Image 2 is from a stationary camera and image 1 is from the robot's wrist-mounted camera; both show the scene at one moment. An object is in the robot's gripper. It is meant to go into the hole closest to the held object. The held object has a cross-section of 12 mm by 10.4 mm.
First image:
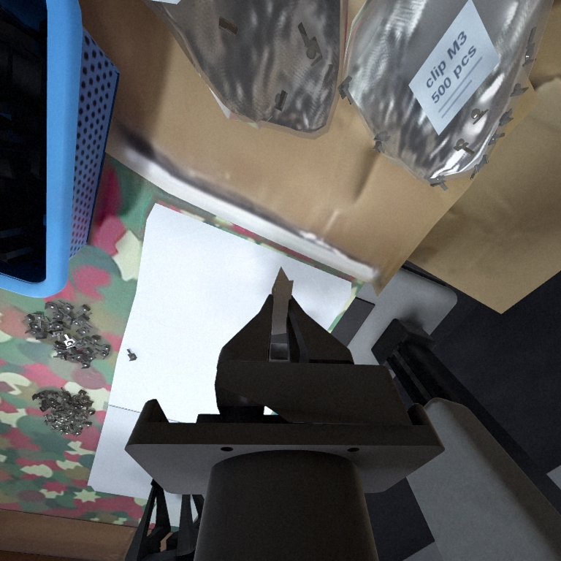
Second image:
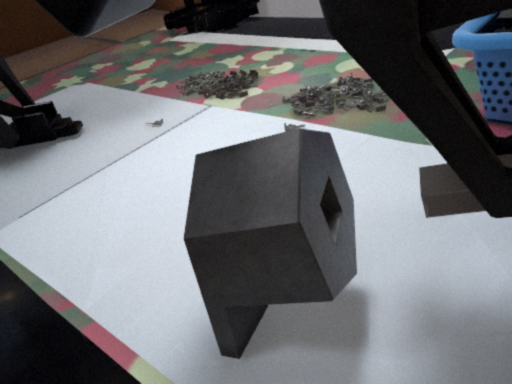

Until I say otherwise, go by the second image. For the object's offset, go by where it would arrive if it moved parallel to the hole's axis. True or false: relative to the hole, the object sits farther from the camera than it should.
True
